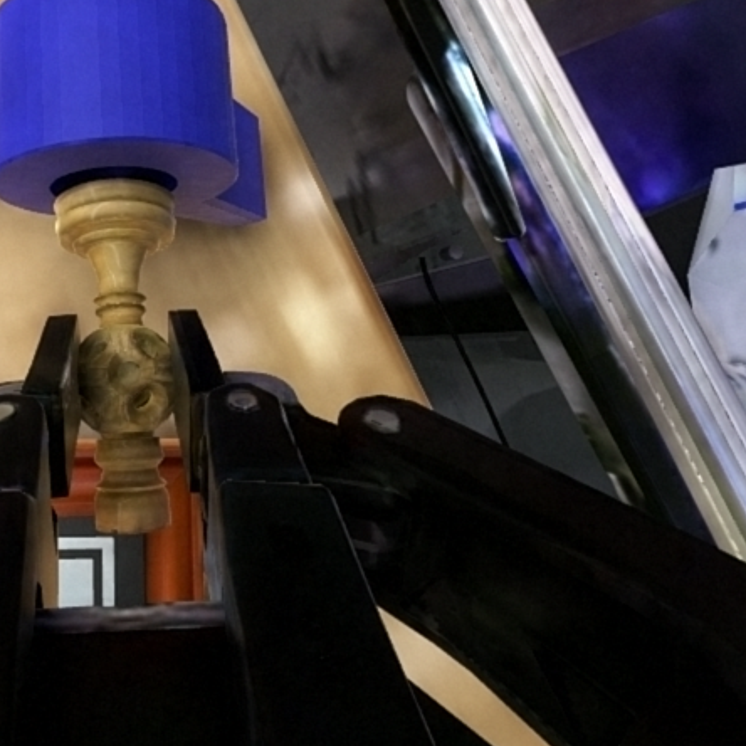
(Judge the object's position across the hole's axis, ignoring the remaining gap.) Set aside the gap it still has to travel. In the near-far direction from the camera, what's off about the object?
It's too far from the camera.
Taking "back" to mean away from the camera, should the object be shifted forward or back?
forward
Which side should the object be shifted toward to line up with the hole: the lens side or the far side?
the lens side
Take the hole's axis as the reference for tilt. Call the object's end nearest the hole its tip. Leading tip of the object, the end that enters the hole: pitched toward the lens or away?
Away
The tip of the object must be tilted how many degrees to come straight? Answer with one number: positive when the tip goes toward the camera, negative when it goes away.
+9°
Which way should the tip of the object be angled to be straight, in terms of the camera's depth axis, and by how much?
Toward the camera, 9°
